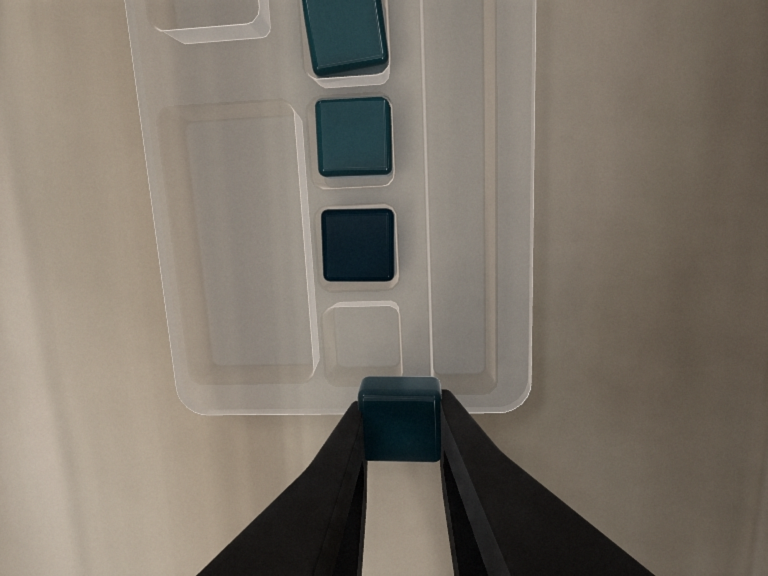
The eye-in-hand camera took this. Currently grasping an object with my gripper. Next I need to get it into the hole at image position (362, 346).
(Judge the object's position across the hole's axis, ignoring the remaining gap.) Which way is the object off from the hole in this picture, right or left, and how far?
Right, 14.1 mm
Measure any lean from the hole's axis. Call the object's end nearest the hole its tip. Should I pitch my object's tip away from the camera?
Yes.
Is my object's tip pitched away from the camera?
No.
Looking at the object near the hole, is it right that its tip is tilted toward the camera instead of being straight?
Yes
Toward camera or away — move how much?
11.2 mm toward the camera.
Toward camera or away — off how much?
11.2 mm away from the camera.
